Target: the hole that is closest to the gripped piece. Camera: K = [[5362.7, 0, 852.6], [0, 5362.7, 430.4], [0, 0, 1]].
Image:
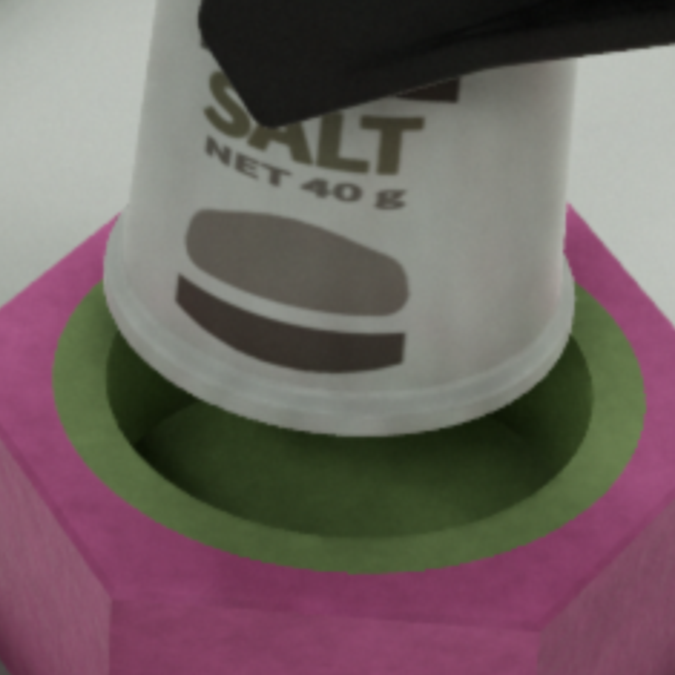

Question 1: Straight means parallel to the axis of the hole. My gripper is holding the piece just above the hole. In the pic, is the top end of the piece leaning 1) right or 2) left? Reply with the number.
1
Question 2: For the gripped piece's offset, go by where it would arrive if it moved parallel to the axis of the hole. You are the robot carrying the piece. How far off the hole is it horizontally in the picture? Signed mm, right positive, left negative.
-1.7 mm
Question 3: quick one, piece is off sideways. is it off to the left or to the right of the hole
to the left
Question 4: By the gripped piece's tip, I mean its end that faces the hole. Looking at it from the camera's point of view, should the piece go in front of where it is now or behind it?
front
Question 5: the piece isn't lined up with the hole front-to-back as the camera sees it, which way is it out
back, away from the camera
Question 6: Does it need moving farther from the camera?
No.
